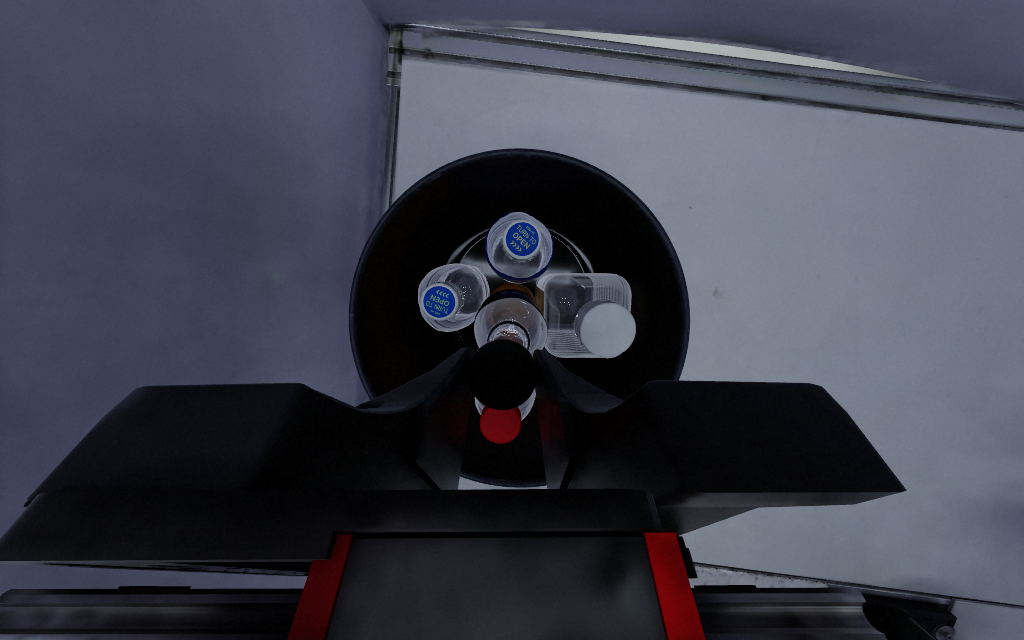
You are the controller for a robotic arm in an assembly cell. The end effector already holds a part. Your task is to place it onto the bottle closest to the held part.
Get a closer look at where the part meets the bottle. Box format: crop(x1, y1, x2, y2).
crop(380, 240, 540, 400)
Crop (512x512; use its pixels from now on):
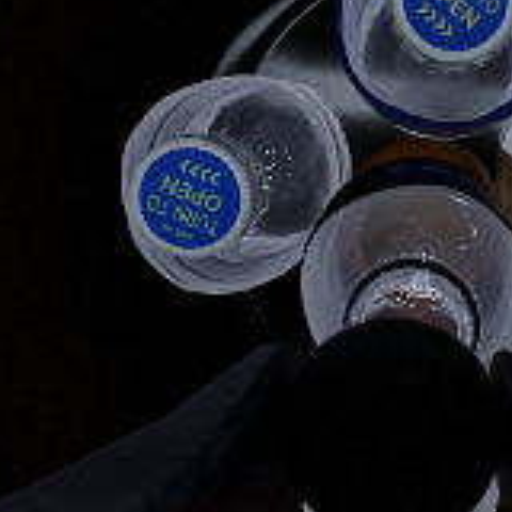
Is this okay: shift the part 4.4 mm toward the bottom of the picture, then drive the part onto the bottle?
No. Swing the part's tail end 12 degrees toward the bottom of the picture, pivoting on its leading end. Then make that move, and guide it straight on.
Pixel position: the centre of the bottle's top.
[408, 339]
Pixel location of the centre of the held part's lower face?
[394, 422]
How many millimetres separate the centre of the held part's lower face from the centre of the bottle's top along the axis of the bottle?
Hard to tell from nearly end-on: about 59 to 81 mm. A side view would settle it.
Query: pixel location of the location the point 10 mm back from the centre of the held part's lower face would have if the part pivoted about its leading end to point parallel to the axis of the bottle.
[389, 446]
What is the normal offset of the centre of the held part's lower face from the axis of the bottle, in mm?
4.4 mm
